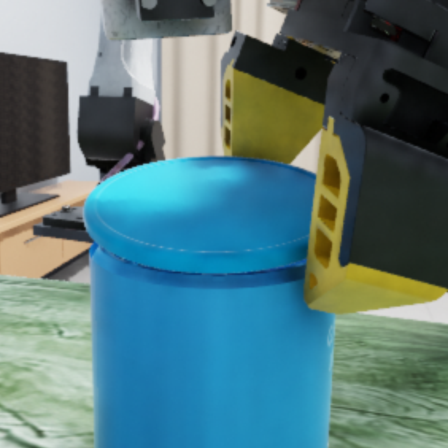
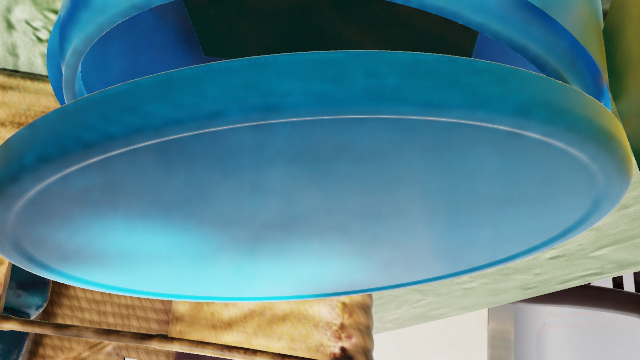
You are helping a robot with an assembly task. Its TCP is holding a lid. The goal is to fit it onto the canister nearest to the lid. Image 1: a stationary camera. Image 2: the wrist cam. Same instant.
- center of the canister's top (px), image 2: (320, 156)
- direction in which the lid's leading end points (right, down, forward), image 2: [-0.08, -0.93, 0.37]
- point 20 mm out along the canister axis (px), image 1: (216, 186)

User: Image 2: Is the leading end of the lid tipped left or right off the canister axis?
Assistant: left
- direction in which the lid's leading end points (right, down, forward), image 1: [-0.02, 0.93, 0.36]
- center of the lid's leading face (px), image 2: (309, 214)
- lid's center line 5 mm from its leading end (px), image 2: (311, 242)
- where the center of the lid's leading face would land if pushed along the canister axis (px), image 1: (217, 236)

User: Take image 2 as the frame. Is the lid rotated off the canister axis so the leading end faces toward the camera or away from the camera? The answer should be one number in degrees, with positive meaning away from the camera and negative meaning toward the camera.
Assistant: -3

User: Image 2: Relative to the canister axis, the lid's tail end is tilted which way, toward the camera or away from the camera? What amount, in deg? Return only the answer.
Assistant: 3° away
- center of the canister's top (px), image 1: (216, 236)
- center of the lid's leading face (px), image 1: (217, 207)
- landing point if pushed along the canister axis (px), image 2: (317, 154)

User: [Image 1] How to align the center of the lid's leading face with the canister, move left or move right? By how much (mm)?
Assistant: 0 mm
